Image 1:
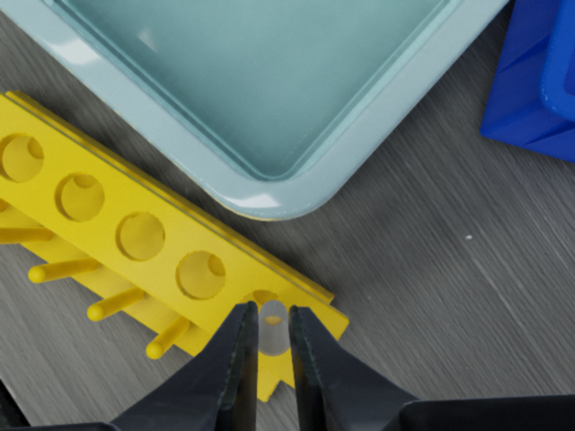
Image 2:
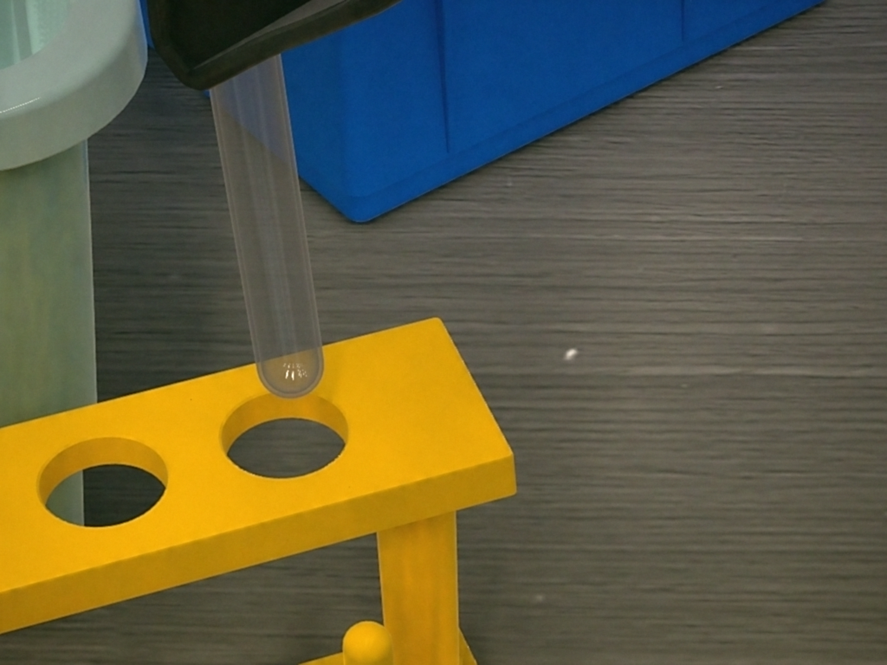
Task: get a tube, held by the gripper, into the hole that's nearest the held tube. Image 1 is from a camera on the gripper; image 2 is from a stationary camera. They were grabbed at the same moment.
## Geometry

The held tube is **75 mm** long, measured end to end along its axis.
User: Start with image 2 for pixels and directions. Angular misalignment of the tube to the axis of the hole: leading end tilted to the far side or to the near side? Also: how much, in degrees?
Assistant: 3.4 deg to the near side
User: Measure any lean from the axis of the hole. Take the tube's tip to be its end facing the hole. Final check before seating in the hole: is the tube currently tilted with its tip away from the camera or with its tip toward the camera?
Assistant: It is tilted with its tip 3.4° toward the camera.
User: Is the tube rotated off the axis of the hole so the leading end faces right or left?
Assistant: right
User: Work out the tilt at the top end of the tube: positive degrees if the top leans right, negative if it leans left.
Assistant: -3.2°
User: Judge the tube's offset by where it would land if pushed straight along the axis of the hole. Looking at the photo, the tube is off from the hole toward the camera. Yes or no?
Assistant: No
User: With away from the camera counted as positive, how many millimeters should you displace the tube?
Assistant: -5.1 mm
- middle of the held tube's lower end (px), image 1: (273, 312)
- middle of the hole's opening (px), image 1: (261, 314)
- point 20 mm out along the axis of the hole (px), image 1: (259, 323)
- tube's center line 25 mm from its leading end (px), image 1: (273, 317)
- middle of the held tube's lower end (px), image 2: (294, 391)
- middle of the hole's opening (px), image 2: (284, 432)
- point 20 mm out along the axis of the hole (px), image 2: (277, 344)
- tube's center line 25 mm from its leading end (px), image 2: (276, 274)
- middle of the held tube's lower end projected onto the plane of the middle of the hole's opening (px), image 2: (296, 411)
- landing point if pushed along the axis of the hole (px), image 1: (273, 310)
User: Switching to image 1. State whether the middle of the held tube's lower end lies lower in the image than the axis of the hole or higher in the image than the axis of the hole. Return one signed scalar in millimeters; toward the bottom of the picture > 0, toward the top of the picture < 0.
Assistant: -1.8
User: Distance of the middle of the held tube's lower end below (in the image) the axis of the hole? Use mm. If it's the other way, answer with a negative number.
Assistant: -1.8
